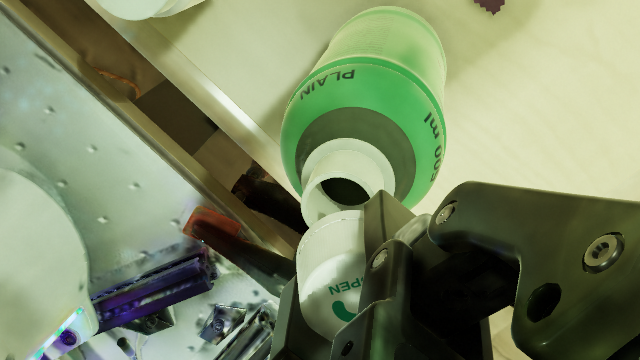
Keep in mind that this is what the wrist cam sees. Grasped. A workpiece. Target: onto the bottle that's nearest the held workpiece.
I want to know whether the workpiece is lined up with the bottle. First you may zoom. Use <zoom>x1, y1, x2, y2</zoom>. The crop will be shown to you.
<zoom>260, 140, 460, 340</zoom>
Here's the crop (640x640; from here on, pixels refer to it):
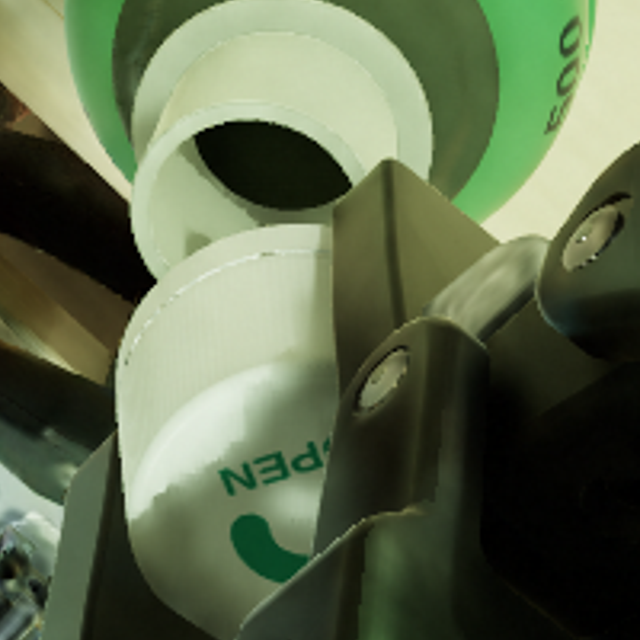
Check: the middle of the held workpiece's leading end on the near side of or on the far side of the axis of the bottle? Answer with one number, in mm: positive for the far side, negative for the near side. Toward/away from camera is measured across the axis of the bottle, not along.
0
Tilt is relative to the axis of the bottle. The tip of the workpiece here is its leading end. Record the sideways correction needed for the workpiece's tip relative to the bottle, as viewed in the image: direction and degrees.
Right, 13°
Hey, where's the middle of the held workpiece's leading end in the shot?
[291, 375]
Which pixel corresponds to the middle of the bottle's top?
[253, 218]
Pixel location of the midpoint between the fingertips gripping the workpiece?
[311, 383]
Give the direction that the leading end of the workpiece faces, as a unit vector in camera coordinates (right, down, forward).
[-0.05, -0.45, 0.89]
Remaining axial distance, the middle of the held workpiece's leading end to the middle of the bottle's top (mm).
27 mm
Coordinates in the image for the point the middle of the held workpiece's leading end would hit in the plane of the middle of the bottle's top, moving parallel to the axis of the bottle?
[325, 241]
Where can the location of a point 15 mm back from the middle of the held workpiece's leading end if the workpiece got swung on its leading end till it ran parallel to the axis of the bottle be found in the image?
[268, 465]
